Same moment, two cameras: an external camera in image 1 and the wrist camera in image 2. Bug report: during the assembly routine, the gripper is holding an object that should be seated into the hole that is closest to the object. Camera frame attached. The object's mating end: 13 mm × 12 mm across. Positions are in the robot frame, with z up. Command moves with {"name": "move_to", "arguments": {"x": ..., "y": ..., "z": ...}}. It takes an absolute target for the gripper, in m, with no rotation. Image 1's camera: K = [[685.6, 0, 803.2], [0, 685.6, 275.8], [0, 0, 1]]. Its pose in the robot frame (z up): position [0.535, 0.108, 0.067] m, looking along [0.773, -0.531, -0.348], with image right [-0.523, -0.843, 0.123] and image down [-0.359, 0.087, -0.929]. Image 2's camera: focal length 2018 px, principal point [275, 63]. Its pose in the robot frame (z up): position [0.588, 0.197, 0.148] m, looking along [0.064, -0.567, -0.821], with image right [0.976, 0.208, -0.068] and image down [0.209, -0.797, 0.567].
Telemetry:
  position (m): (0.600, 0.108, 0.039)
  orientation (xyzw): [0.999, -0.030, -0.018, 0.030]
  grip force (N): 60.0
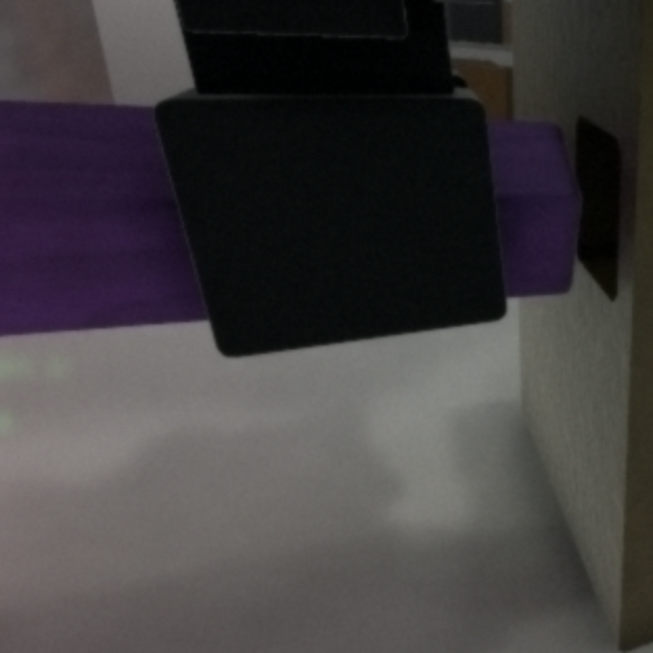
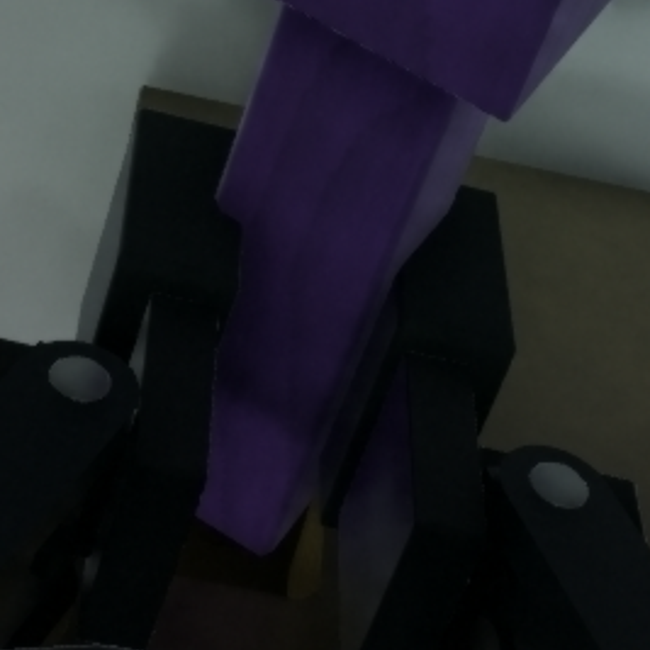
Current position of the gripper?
(0.600, 0.108, 0.039)
